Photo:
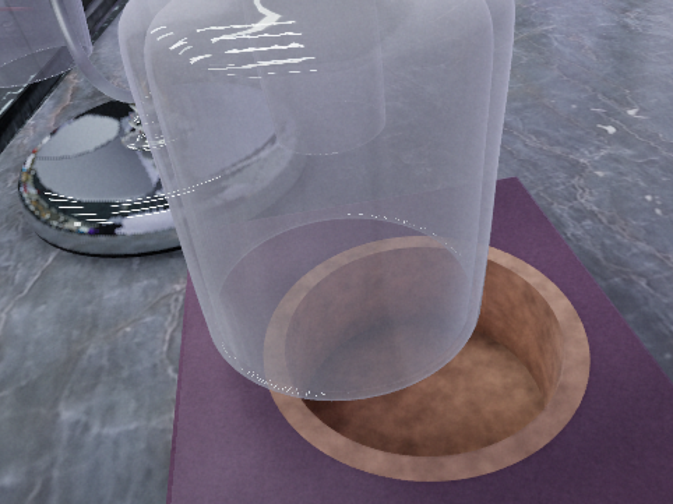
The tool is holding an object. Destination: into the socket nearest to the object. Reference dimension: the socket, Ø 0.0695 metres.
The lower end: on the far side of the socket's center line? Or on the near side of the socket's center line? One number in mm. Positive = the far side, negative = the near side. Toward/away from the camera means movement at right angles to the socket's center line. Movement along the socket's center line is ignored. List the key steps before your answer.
Lower end at (342, 291), socket at (420, 332)
Gap along the axis ≈ 10.7 mm
Pushed straight in, it lands at (346, 321)
Its miss has a component of 16.7 px to the far side
Scale that way ≈ 2.82 px/mm
Offset = 16.7 / 2.82 = 5.9 mm
Answer: 5.9

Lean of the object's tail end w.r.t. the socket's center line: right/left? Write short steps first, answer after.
Lower end at (342, 291)
50 mm back along its center line: (324, 102)
If it were straight, that would be at (317, 104)
The difference has a component of 7.0 px right
At about 5.12 px/mm, that's 7.0 / 5.12 = 1.4 mm
Its tail end leans asin(1.4 / 50) = 2° that way, so its lower end points left
Answer: Right

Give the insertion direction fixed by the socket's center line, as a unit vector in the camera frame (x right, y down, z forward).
[0.09, 0.76, 0.65]
